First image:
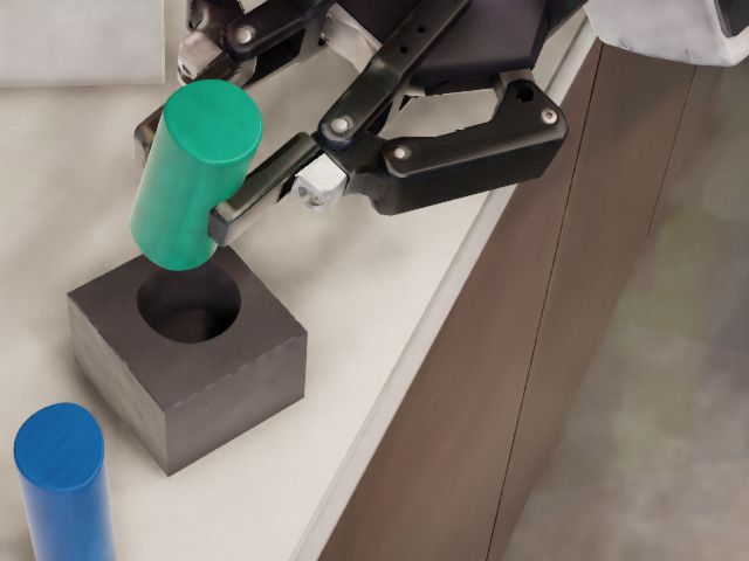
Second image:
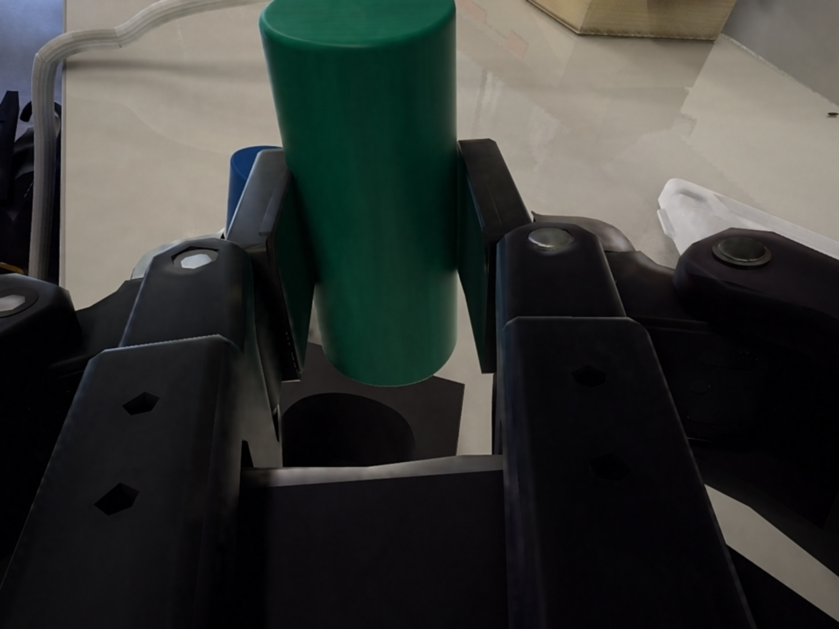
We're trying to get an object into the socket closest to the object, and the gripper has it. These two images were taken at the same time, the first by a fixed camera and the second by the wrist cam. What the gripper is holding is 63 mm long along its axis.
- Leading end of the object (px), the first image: x=174, y=230
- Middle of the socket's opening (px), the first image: x=189, y=301
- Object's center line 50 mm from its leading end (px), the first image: x=205, y=144
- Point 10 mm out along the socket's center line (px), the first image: x=188, y=281
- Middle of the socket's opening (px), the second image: x=347, y=445
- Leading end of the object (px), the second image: x=391, y=336
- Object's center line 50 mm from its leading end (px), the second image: x=367, y=96
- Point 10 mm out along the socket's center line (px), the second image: x=354, y=417
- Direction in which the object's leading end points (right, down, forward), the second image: [0.04, 0.74, 0.67]
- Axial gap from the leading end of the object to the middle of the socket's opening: 3.34 cm
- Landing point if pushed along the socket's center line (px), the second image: x=362, y=440
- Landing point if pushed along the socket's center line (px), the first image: x=177, y=298
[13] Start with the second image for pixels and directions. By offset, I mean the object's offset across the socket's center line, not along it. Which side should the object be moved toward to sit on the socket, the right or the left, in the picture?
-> left
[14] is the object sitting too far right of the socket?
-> yes
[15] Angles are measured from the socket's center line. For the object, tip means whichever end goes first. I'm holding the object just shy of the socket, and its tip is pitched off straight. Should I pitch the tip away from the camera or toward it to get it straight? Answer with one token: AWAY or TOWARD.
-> TOWARD
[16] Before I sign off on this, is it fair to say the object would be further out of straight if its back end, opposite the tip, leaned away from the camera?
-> No
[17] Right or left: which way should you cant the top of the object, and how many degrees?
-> Right, 15.5 degrees
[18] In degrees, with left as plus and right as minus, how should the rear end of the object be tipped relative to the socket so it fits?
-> -15.5°
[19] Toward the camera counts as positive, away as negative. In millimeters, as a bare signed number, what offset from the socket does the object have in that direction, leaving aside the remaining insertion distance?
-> -2.5
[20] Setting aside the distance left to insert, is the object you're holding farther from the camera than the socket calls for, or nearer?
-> Farther
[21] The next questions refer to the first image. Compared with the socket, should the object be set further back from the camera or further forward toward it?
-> Further forward
